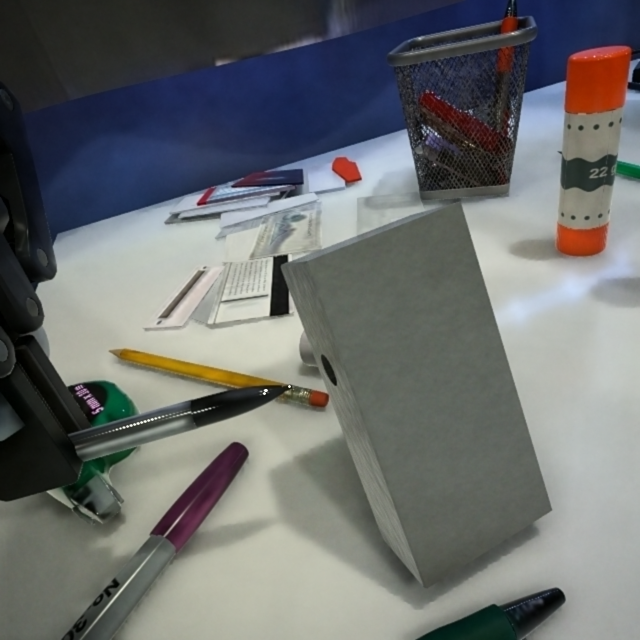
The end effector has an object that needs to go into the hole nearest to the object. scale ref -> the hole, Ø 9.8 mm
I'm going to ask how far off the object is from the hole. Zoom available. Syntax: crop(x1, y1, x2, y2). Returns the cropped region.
crop(180, 300, 370, 490)
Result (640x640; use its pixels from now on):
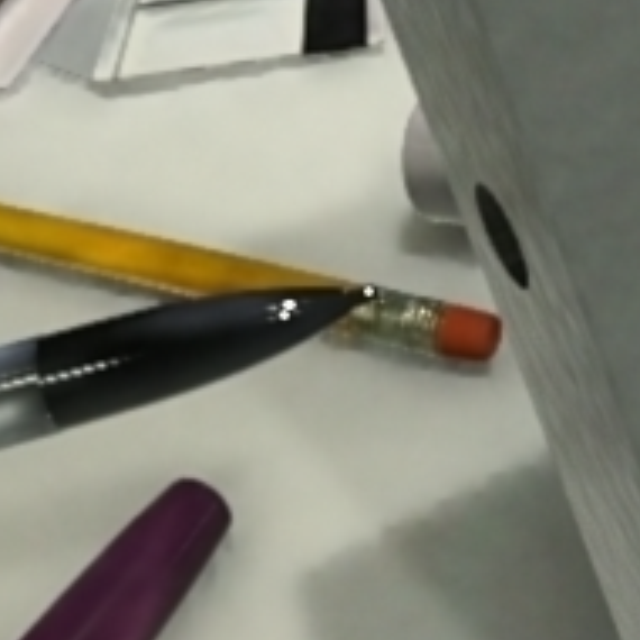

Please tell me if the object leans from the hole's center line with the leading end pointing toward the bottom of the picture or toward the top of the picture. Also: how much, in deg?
9 degrees down

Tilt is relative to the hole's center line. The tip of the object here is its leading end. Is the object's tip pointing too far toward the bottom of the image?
Yes

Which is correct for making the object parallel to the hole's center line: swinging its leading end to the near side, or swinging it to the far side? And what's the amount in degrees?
11 degrees to the far side

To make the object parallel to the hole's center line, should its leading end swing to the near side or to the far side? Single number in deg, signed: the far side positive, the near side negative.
11

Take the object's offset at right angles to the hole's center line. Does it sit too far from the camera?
Yes.
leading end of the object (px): (378, 292)
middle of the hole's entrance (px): (501, 236)
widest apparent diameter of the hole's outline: 117 px
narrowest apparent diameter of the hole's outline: 27 px
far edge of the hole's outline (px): (489, 241)
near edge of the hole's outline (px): (514, 230)
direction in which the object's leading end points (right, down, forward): [0.96, -0.26, 0.04]
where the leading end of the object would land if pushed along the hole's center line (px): (487, 242)
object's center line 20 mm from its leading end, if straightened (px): (158, 392)
